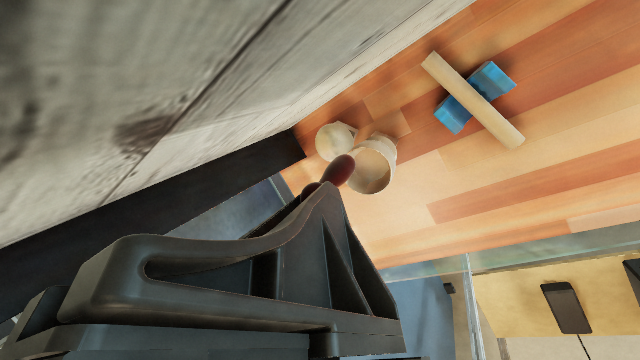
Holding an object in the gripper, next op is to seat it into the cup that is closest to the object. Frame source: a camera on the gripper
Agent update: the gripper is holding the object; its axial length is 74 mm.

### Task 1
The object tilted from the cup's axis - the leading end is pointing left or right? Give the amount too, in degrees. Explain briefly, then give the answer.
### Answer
Leading end at (345, 163)
30 mm back along its center line: (333, 177)
If it were straight, that would be at (332, 177)
The difference has a component of 0.9 px right
At about 1.33 px/mm, that's 0.9 / 1.33 = 0.7 mm
Its rear end leans asin(0.7 / 30) = 1° that way, so its leading end points left
=> Left, 1°
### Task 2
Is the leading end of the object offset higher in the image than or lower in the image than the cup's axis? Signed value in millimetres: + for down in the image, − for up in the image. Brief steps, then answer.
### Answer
Leading end at (345, 163), cup at (365, 172)
Gap along the axis ≈ 24.6 mm
Pushed straight in, it lands at (354, 154)
Its miss has a component of 15.6 px up in the image
Scale that way ≈ 1.04 px/mm
Offset = 15.6 / 1.04 = 15.0 mm
=> -15.0
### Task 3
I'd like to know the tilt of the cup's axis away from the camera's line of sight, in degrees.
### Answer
25°
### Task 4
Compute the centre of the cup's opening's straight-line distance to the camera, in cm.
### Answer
22.8 cm
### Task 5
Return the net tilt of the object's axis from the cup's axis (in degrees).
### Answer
2°
